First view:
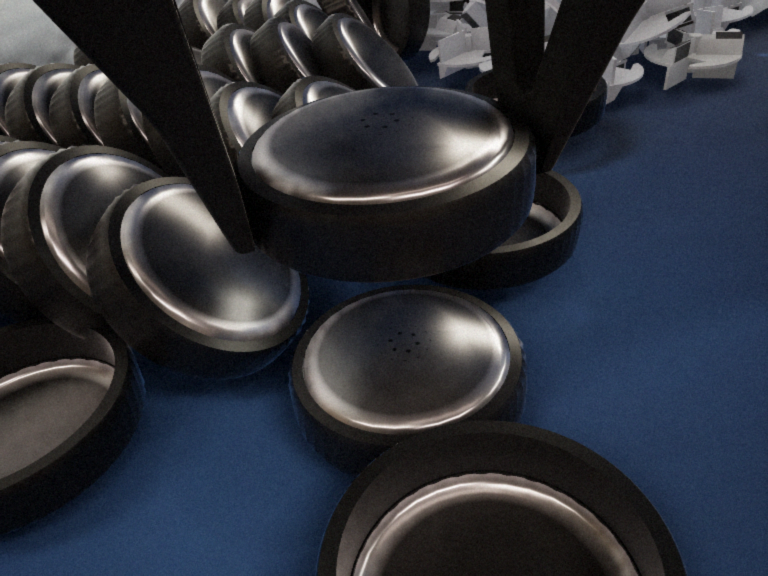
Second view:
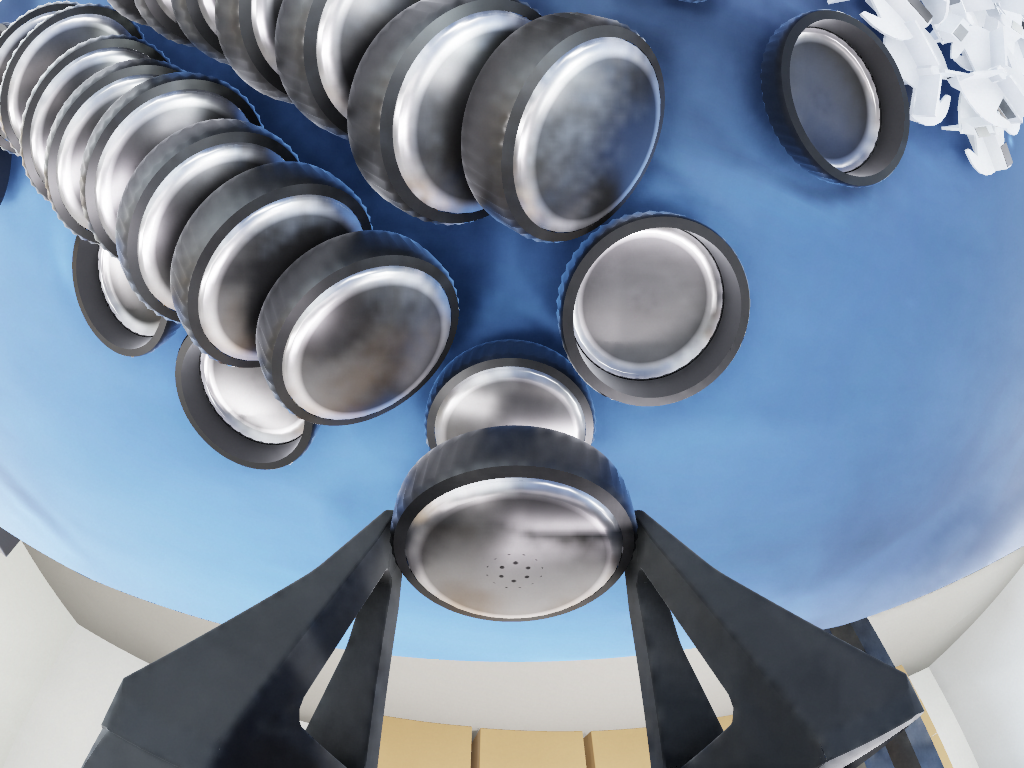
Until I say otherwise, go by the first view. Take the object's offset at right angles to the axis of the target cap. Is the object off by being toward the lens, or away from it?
Away from the lens, 2 mm.
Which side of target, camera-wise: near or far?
Far.
